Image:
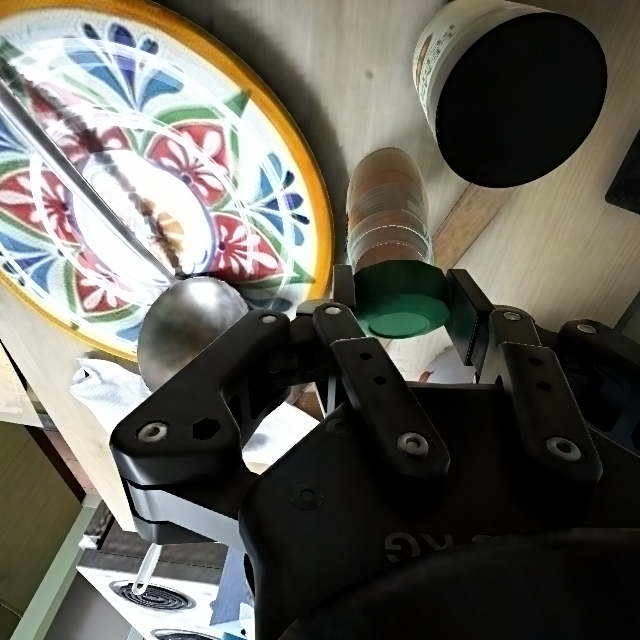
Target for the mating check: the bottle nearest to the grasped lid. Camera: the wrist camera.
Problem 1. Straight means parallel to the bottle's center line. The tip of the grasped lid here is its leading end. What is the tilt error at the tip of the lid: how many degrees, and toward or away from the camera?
24° toward the camera

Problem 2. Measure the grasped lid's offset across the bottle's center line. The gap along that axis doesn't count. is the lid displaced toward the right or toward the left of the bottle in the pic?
toward the right

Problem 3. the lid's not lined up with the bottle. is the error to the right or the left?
to the right
